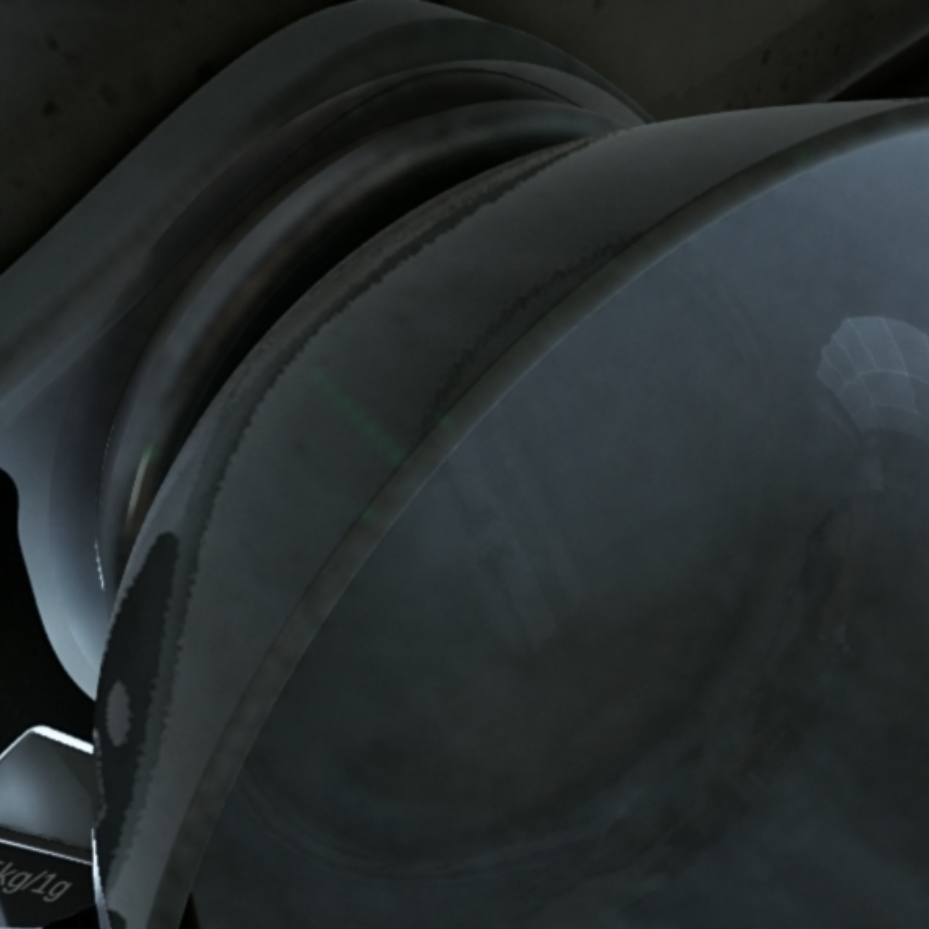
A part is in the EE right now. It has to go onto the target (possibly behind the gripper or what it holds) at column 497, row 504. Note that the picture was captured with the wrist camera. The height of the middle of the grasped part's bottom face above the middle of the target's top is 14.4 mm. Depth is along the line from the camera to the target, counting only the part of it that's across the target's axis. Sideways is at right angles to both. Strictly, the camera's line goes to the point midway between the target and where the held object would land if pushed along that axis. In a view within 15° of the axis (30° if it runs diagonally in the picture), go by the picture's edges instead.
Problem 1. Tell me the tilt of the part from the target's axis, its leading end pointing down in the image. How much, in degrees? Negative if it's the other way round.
0.9
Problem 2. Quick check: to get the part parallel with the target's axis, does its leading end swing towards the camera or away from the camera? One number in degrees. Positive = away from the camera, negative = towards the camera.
-10.2
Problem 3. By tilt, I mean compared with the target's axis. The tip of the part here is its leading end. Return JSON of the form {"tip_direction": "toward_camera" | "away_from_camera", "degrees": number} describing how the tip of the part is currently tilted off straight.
{"tip_direction": "away_from_camera", "degrees": 10.2}
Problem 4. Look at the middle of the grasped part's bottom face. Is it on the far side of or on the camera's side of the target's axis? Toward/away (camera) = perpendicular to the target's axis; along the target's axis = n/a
Far side
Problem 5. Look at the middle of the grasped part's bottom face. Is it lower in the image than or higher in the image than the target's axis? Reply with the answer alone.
Lower
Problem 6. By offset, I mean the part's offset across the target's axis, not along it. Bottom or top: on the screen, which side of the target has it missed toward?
bottom
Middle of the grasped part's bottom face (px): (533, 586)
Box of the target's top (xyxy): [130, 119, 744, 792]
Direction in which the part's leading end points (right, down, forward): [-0.54, -0.41, 0.73]
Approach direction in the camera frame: [-0.63, -0.50, 0.60]
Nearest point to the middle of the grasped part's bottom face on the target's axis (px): (544, 542)
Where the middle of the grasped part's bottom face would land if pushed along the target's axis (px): (487, 547)
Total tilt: 10.3°
